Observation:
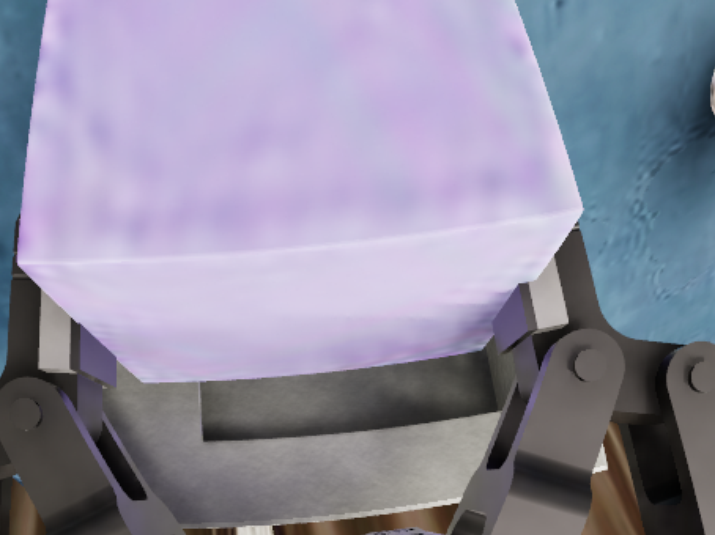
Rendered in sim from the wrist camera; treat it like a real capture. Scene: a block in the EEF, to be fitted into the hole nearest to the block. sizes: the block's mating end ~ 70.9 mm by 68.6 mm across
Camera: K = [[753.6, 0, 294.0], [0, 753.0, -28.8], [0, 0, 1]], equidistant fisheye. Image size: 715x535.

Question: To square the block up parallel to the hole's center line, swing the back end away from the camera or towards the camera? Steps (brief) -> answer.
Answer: Leading end at [298, 225]
50 mm back along its center line: [285, 109]
If it were straight, that would be at [324, 108]
The difference has a component of 11.9 px towards the camera
At about 5.06 px/mm, that's 11.9 / 5.06 = 2.4 mm
Its back end leans asin(2.4 / 50) = 3° that way, so its leading end points away from the camera
Final answer: Away

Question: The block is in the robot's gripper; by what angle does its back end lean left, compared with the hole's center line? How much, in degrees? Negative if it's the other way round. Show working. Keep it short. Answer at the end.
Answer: Leading end at [298, 225]
50 mm back along its center line: [285, 109]
If it were straight, that would be at [324, 108]
The difference has a component of 36.2 px left
At about 5.97 px/mm, that's 36.2 / 5.97 = 6.1 mm
Its back end leans asin(6.1 / 50) = 7° that way, so its leading end points right
Final answer: 7

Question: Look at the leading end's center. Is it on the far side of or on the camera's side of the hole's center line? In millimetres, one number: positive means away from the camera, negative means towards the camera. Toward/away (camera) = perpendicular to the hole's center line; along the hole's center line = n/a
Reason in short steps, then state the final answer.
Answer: Leading end at [298, 225], hole at [352, 284]
Gap along the axis ≈ 12.2 mm
Pushed straight in, it lands at [293, 245]
Its miss has a component of 18.8 px away from the camera
Scale that way ≈ 3.9 px/mm
Offset = 18.8 / 3.9 = 4.8 mm
Final answer: 4.8

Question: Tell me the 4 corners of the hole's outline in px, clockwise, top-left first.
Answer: [191, 158], [469, 146], [527, 406], [200, 441]

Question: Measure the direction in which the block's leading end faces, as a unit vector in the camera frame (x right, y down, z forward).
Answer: [0.05, 0.67, 0.74]

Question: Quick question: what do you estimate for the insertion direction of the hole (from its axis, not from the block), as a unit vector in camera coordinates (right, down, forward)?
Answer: [-0.08, 0.67, 0.73]
